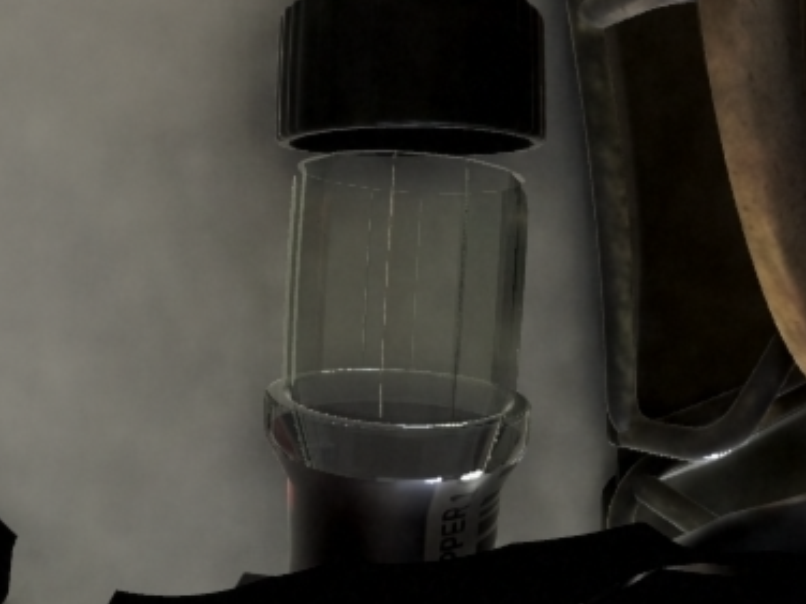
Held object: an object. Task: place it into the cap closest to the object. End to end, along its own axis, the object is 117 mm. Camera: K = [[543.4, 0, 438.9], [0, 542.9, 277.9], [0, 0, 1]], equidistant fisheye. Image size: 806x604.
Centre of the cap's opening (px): (410, 144)
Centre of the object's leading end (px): (410, 175)
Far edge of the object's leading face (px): (410, 191)
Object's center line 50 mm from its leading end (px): (394, 478)
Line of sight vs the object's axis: 80°
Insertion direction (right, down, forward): [0.00, -0.99, -0.13]
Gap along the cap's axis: 5 mm
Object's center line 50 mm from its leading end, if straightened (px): (413, 464)
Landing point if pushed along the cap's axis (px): (411, 144)
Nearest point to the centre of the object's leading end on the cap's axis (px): (410, 175)

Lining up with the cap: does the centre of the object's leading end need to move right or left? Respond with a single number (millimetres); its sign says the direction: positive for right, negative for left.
0

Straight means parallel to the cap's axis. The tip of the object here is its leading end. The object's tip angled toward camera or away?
away

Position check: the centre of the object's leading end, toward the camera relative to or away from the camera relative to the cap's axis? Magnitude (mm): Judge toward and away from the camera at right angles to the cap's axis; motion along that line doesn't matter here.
Unclear from this view: probably between 4 mm toward and 9 mm away. I'd look again from closer, or from another side.
